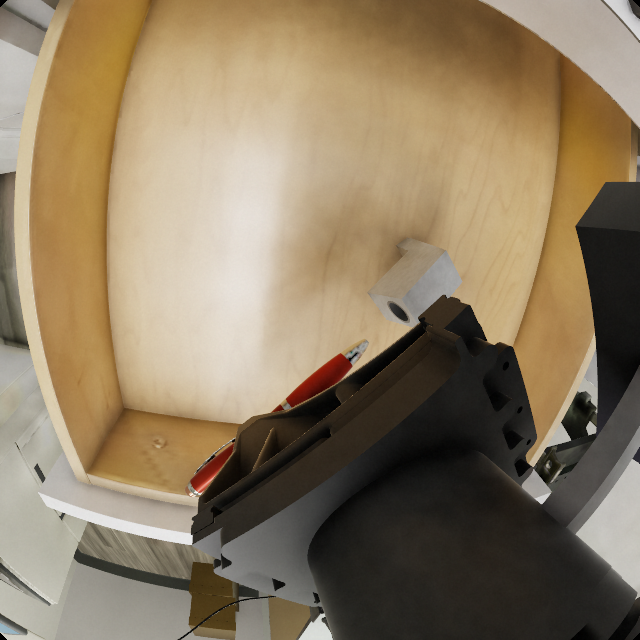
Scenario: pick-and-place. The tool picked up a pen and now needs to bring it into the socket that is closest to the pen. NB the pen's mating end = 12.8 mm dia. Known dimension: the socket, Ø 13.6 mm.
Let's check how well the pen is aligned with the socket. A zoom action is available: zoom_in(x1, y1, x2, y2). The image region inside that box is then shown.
zoom_in(290, 260, 420, 390)
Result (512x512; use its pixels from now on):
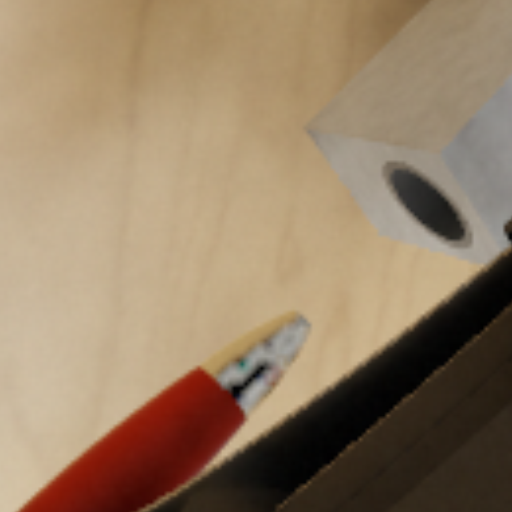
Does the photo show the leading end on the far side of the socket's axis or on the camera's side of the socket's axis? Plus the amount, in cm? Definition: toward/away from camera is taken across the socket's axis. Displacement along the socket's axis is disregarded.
Far side, 0.3 cm
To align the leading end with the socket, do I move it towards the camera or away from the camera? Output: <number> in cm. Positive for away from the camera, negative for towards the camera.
-0.3
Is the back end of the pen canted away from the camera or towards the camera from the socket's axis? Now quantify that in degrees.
Away, 1.4°
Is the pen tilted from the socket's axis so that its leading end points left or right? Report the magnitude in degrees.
Right, 3.6°
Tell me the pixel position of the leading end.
x=303, y=319
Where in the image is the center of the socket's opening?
x=427, y=205
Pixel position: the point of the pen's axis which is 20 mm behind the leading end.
x=195, y=416
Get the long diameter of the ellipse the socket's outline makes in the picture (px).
96 px
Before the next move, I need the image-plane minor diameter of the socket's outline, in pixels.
34 px
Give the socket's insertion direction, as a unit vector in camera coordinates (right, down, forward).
[0.71, -0.69, 0.17]
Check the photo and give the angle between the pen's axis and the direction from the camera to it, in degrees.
78.2°
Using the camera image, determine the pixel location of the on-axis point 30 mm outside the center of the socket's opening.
x=282, y=358
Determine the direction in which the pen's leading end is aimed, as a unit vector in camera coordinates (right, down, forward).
[0.75, -0.65, 0.14]
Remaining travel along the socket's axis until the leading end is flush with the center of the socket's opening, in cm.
2.3 cm
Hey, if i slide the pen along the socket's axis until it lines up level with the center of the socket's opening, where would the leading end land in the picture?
x=413, y=204
